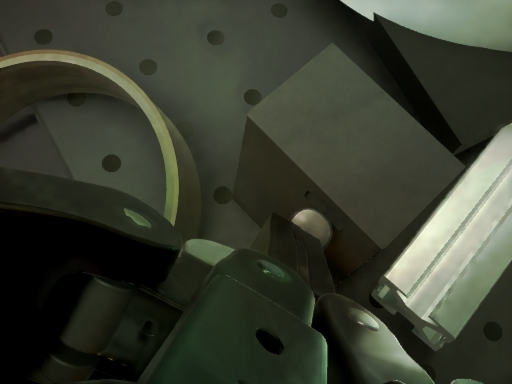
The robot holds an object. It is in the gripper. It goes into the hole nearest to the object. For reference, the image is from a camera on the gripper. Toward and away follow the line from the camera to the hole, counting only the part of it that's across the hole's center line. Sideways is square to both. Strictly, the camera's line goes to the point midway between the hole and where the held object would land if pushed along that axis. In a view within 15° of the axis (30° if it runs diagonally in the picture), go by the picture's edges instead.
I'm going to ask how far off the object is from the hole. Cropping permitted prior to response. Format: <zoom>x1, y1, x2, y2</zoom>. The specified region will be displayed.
<zoom>270, 170, 370, 270</zoom>
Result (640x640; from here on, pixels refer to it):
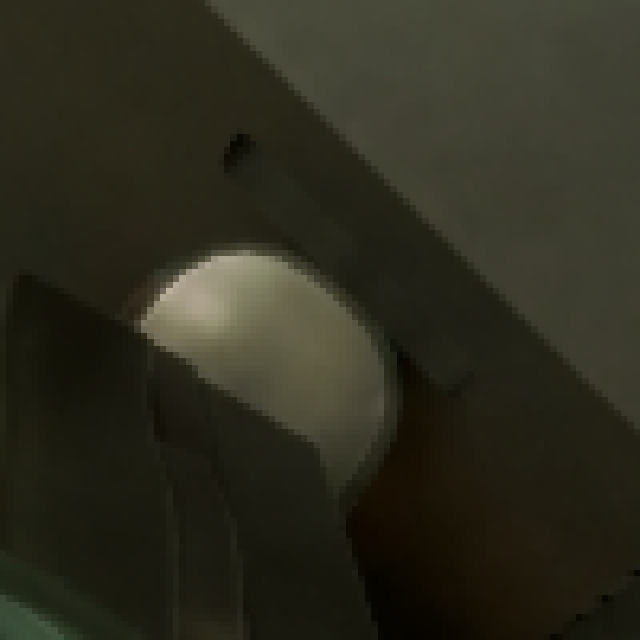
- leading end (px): [326, 285]
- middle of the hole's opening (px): [346, 264]
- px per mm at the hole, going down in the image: 28.6
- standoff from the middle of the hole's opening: 1.7 mm
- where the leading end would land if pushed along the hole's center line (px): [359, 254]
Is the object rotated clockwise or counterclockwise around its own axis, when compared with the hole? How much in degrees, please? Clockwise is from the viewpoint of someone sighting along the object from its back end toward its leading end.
clockwise, 8°
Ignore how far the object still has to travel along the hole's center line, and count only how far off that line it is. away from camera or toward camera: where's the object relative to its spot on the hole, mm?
toward camera, 1.6 mm
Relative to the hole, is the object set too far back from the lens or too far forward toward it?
Too far forward toward the lens, 1.6 mm.
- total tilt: 10°
